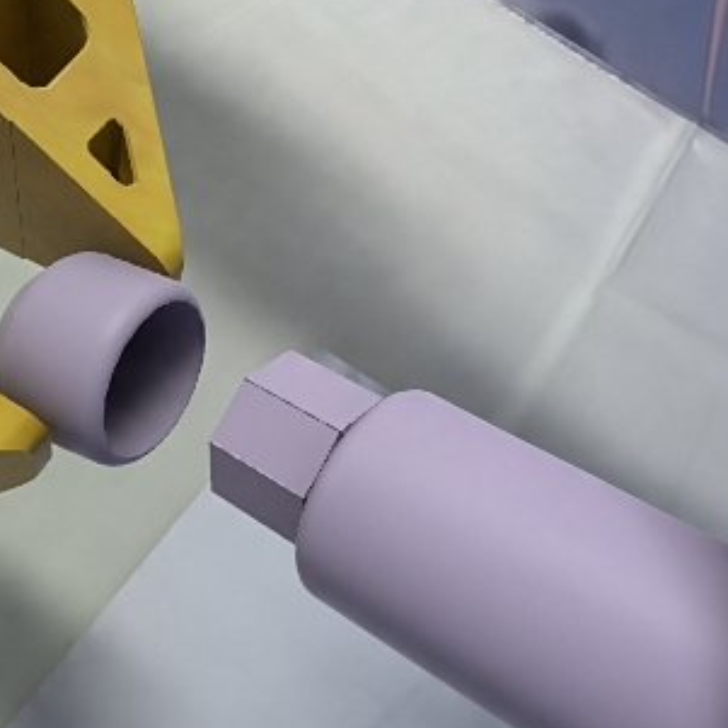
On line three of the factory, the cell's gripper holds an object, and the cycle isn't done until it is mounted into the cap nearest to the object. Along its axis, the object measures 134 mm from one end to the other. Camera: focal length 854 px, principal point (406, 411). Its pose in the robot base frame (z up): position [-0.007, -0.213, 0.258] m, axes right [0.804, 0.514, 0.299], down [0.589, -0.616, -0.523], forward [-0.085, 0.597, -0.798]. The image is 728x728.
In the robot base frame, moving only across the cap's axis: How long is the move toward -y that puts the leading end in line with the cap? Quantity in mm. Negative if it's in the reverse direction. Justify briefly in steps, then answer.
Move toward the bottom of the picture ≈ -0.2 mm, along [0.24, -0.81, -0.53]
Move further from the camera ≈ 4.8 mm, along [0.13, 0.57, -0.81]
y: -0.2 × -0.81 + 4.8 × 0.57 = 2.9 mm
Answer: -2.9
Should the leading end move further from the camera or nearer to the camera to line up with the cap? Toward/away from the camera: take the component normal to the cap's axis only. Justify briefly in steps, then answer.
Leading end at (267, 427), cap at (157, 379)
Gap along the axis ≈ 15.5 mm
Pushed straight in, it lands at (135, 372)
Its miss has a component of 22.2 px nearer to the camera
Scale that way ≈ 4.64 px/mm
Offset = 22.2 / 4.64 = 4.8 mm
Answer: Further
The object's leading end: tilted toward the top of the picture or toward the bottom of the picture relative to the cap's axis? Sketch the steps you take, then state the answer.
Leading end at (267, 427)
30 mm back along its center line: (528, 578)
If it were straight, that would be at (551, 544)
The difference has a component of 39.0 px toward the bottom of the picture
At about 11.25 px/mm, that's 39.0 / 11.25 = 3.5 mm
Its back end leans asin(3.5 / 30) = 7° that way, so its leading end points toward the top of the picture
Answer: Up
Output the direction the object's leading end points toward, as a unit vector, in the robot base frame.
[-0.94, 0.08, -0.34]
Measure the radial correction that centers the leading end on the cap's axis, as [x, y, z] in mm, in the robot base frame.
[0.6, 2.9, -3.8]
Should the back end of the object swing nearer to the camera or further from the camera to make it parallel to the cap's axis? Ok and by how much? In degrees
Further, 11°
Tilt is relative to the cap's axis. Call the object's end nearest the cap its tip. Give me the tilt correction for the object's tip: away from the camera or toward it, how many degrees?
Toward the camera, 11°
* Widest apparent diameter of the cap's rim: 169 px
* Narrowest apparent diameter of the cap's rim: 81 px
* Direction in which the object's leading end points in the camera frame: [-0.81, -0.43, 0.40]
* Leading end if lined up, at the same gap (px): (282, 431)
